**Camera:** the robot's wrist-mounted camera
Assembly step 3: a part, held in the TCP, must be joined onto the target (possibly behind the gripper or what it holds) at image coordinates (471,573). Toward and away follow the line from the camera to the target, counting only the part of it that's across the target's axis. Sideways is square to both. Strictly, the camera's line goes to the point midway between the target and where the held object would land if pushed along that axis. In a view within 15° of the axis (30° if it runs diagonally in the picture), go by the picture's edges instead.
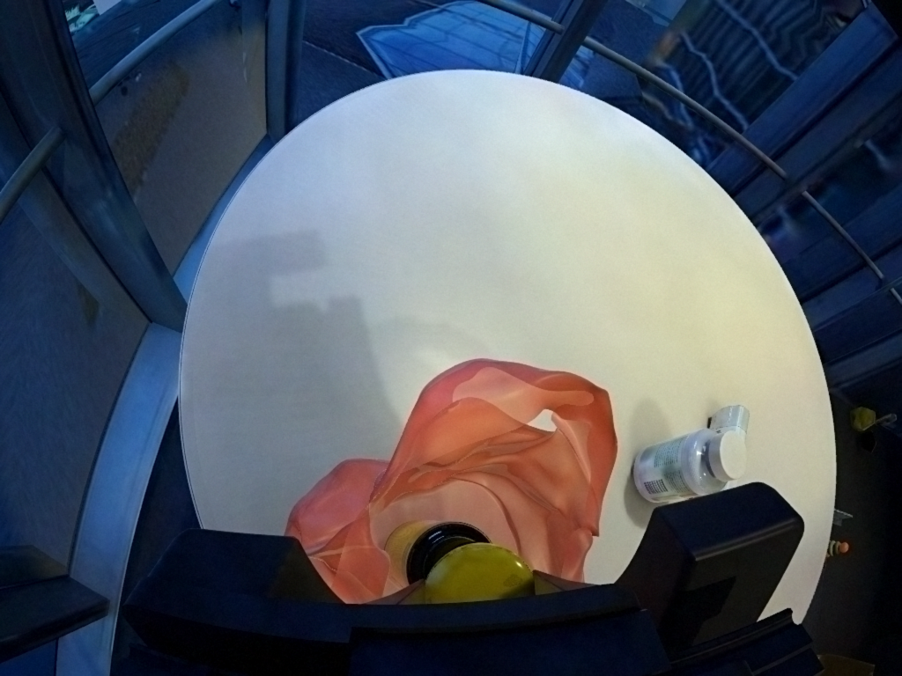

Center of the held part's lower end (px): (480, 593)
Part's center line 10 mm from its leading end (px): (480, 598)
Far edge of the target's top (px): (500, 584)
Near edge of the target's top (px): (441, 561)
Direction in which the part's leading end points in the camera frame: [0.05, 0.37, 0.93]
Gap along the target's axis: 37.7 mm
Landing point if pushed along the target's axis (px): (449, 579)
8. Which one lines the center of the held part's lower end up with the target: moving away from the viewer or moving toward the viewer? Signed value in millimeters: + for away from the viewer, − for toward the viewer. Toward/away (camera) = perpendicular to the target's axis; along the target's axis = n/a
+8.7
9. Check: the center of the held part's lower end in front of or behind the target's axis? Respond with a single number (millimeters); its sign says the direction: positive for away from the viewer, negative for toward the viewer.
-8.7
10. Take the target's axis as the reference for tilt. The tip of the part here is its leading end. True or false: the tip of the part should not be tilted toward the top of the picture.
True
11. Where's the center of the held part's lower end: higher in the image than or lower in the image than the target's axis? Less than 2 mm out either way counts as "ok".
Lower
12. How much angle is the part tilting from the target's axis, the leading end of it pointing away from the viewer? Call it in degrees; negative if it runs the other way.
+18
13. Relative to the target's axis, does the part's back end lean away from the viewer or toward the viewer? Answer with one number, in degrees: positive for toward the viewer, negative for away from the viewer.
+18
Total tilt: 21°
